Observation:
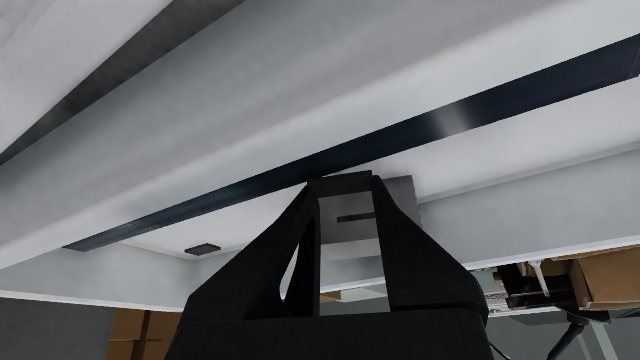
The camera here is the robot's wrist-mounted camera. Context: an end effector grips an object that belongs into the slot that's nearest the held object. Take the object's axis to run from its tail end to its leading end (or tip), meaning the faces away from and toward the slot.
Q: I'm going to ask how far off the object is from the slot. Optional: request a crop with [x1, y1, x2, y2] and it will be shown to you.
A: [250, 120, 390, 260]
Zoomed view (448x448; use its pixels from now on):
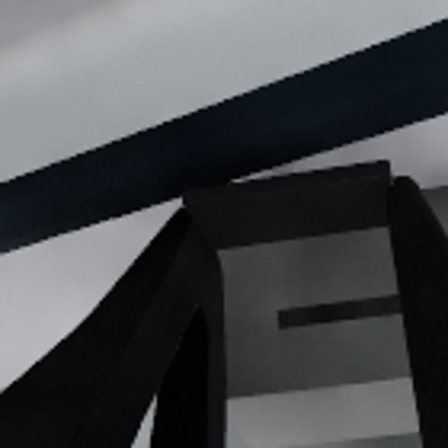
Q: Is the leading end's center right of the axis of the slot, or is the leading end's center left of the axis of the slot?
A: Left
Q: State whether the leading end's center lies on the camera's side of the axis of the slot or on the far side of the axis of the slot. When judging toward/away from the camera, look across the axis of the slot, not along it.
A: Far side
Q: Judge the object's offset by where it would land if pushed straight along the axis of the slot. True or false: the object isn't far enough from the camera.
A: False
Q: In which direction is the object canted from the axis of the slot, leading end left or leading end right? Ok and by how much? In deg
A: Right, 1°
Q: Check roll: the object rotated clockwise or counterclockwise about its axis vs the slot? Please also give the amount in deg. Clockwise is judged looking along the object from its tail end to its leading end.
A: Clockwise, 1°
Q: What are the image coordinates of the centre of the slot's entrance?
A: (360, 308)
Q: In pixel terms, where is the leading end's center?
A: (303, 230)
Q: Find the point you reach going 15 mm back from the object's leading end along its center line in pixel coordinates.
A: (284, 182)
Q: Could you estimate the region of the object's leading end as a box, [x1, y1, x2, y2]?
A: [209, 209, 401, 252]
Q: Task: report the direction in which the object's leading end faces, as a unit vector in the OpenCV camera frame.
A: [0.23, 0.46, 0.86]
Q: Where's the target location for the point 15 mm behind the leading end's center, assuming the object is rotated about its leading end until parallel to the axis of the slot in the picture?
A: (286, 182)
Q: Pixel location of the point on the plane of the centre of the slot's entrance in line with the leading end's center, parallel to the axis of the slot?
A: (329, 309)
